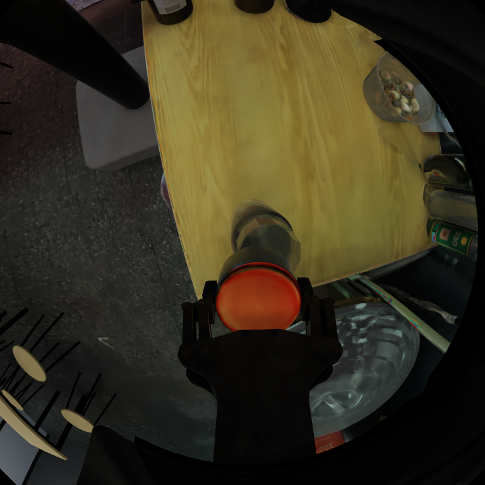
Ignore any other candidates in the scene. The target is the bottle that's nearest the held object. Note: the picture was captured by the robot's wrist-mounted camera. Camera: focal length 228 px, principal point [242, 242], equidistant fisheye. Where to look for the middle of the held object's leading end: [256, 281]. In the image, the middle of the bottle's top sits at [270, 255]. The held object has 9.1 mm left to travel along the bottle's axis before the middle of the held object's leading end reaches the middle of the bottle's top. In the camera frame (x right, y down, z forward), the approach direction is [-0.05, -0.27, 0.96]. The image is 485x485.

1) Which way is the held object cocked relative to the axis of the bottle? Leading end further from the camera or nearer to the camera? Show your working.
Leading end at [256, 281]
30 mm back along its center line: [257, 298]
If it were straight, that would be at [261, 298]
The difference has a component of 1.5 px nearer to the camera
At about 1.18 px/mm, that's 1.5 / 1.18 = 1.3 mm
Its rear end leans asin(1.3 / 30) = 2° that way, so its leading end points further from the camera
=> further

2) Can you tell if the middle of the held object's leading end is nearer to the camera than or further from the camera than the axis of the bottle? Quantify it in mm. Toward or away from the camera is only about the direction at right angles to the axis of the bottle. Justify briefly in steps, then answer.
Leading end at [256, 281], bottle at [270, 255]
Gap along the axis ≈ 9.1 mm
Pushed straight on, it lands at [255, 276]
Its miss has a component of 15.3 px further from the camera
Scale that way ≈ 1.06 px/mm
Offset = 15.3 / 1.06 = 14.4 mm
=> 14.4 mm further
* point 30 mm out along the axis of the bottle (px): [276, 268]
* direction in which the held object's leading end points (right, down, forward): [0.03, -0.25, 0.97]
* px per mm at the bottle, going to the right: 1.2
